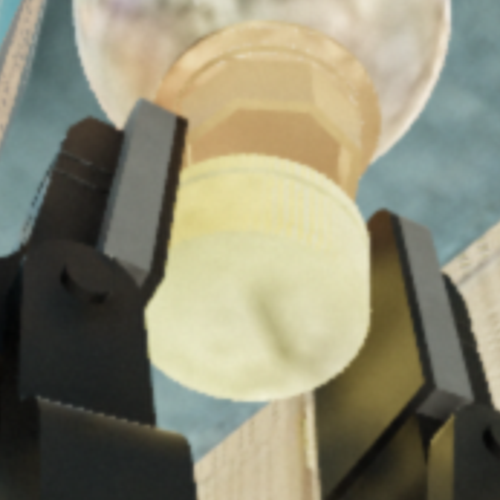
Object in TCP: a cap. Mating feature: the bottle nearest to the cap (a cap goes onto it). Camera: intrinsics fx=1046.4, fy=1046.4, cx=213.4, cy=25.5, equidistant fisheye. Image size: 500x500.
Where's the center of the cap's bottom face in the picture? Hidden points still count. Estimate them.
(252, 249)
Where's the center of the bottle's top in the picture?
(267, 178)
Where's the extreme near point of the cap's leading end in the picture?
(252, 152)
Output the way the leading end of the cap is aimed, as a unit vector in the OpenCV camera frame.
[0.09, -0.46, 0.88]
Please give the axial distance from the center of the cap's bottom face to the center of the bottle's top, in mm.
3.2
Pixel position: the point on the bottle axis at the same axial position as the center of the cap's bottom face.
(267, 192)
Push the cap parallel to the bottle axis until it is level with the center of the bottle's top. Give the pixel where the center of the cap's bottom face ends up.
(252, 233)
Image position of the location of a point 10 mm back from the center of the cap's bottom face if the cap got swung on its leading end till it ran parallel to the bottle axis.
(251, 299)
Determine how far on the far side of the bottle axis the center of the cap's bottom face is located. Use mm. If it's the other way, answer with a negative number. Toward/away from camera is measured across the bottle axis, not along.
9.1
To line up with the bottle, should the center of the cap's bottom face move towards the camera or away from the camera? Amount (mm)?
9.1 mm towards
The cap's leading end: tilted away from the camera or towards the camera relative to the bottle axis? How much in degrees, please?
1 deg towards
